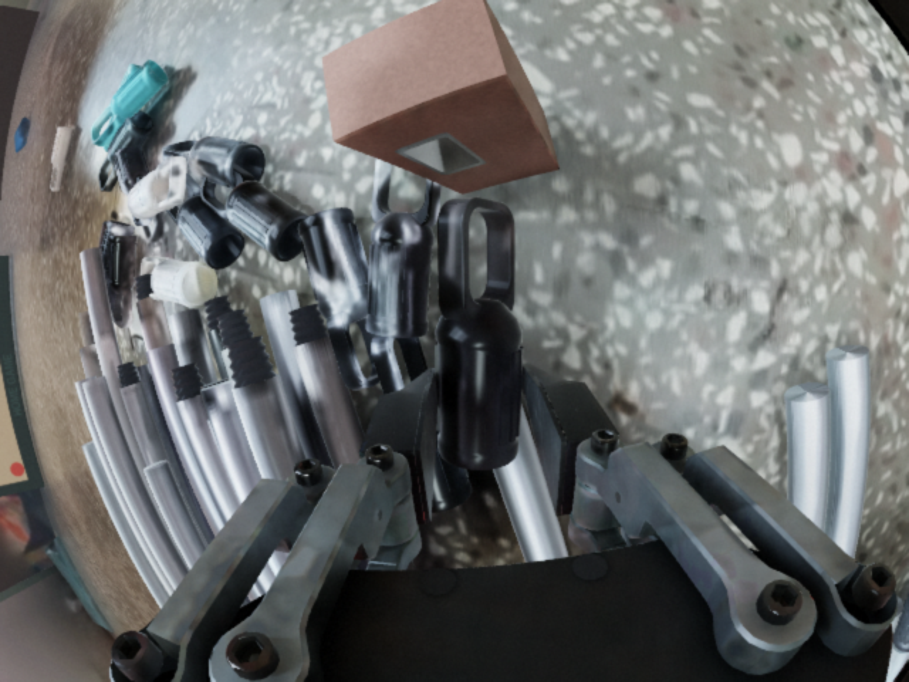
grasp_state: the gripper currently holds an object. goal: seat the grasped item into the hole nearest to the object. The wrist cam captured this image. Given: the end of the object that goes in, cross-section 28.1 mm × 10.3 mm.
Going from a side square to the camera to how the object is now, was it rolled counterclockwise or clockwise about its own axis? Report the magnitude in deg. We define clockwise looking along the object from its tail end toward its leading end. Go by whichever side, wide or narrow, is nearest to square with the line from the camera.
35 deg counterclockwise
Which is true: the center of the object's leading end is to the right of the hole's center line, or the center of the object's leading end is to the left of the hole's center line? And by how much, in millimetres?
7.1 mm right
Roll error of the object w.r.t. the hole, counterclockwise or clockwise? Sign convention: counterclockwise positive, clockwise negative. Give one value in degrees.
18
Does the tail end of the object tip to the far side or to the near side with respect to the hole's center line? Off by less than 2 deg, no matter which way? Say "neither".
Far side
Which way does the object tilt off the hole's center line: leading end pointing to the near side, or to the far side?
Near side
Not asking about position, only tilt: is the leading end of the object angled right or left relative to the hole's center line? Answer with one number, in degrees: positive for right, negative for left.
13
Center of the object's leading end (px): [478, 200]
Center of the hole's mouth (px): [445, 157]
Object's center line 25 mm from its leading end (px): [477, 281]
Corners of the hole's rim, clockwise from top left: [401, 152], [446, 136], [481, 162], [444, 173]
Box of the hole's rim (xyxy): [401, 136, 481, 173]
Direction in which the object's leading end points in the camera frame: [0.02, -0.98, -0.22]
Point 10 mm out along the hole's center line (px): [451, 187]
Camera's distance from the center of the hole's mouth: 13.1 cm
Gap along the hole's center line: 15.5 mm
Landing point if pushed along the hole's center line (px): [468, 154]
